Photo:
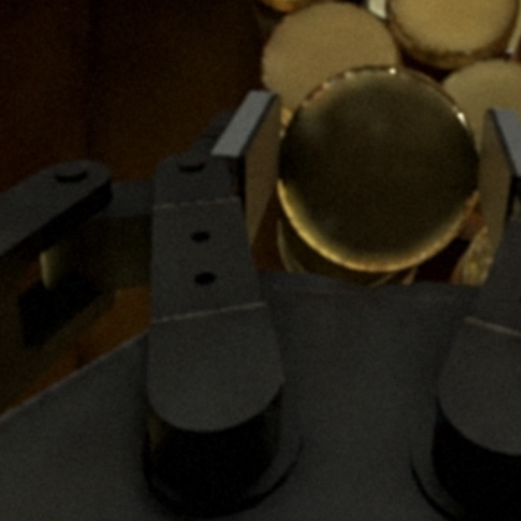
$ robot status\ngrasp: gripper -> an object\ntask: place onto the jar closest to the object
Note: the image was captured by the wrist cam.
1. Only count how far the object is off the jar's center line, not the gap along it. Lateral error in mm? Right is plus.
10 mm
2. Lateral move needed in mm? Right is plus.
-10 mm
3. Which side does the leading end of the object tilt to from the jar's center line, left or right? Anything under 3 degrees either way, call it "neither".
neither
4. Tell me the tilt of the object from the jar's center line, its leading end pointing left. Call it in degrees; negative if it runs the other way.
0
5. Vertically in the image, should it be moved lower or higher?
Lower
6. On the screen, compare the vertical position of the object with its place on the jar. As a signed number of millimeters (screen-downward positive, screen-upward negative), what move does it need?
+3 mm
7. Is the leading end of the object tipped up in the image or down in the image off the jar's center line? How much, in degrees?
up, 24 degrees
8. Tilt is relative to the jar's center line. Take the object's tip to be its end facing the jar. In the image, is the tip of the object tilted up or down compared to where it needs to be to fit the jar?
up
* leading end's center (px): (378, 163)
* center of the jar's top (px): (348, 213)
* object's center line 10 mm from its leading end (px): (378, 168)
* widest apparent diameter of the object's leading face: 199 px
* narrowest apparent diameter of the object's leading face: 196 px
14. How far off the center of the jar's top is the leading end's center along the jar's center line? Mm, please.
Can't tell exactly when looking along the axis: probably 25 to 47 mm. A look from the side would help.
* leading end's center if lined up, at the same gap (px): (341, 175)
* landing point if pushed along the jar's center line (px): (379, 203)
